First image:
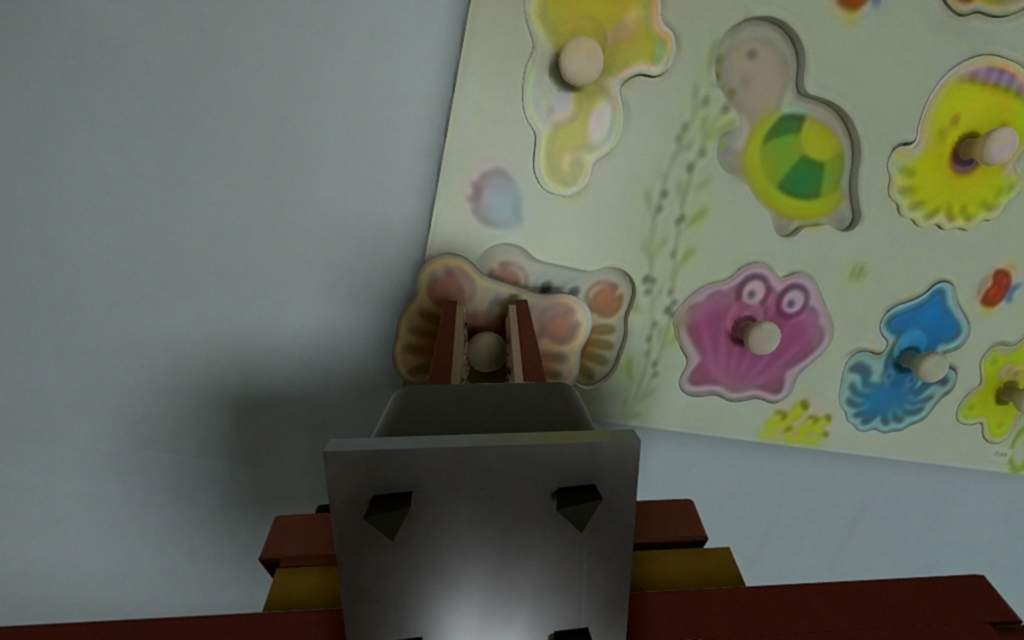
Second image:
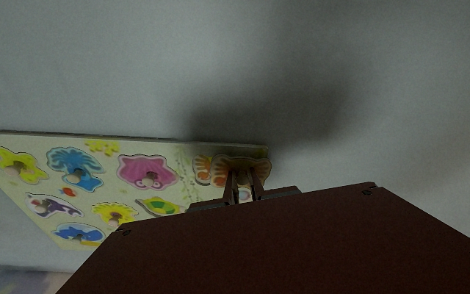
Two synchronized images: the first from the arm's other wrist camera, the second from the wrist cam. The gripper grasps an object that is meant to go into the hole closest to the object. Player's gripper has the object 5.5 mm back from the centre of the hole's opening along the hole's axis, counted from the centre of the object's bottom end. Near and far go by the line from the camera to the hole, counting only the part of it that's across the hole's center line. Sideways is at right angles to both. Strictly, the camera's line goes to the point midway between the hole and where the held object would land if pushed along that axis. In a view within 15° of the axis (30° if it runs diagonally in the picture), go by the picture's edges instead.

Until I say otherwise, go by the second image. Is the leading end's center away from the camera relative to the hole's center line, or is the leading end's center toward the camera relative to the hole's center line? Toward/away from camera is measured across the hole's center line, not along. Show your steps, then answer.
The second image: leading end at (239, 171), hole at (221, 172)
The first image: leading end at (493, 337), hole at (549, 319)
Let g be the gap along the axis, d the offset away from the second image's camera, and s the offset to the right in the second image
s ≈ 18.6 mm
In the second image it looks -2.6 mm out along the axis: 0.7 g + 0.71 d - 0.05 s = -2.6
In the first image it looks -7.1 mm out along the axis: 0.36 g - 0.58 d - 0.74 s = -7.1
Solving: g = 5.7 mm, d = -8.0 mm
Answer: Toward
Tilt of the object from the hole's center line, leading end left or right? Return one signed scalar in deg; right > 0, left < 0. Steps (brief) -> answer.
Leading end at (239, 171)
10 mm back along its center line: (240, 179)
If it were straight, that would be at (239, 179)
The difference has a component of 1.0 px right
At about 1.05 px/mm, that's 1.0 / 1.05 = 1.0 mm
Its rear end leans asin(1.0 / 10) = 6° that way, so its leading end points left
Answer: -6
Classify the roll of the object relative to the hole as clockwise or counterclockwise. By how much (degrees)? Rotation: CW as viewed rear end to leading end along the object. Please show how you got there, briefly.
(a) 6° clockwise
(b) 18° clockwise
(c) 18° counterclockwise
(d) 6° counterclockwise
Across its leading end, its midline runs from (209, 169) to (268, 174)
Matched to the hole, that would run from (209, 171) to (268, 172)
So it's rolled about 6° clockwise
Answer: a
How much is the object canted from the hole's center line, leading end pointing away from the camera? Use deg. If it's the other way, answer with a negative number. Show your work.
If it were straight, the object would be seen about 44° from end-on
It's seen about 46° from end-on
Its rear end leans 46 - 44 = 2° away from the camera, so its leading end points toward the camera
Answer: -2
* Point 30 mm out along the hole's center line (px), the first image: (574, 349)
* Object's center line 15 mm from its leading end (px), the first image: (494, 352)
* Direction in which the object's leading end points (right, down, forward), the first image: [-0.06, -0.24, 0.97]
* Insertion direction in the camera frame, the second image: [0.02, -0.60, 0.80]
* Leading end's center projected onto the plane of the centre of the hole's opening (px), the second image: (239, 167)
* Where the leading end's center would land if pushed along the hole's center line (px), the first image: (491, 332)
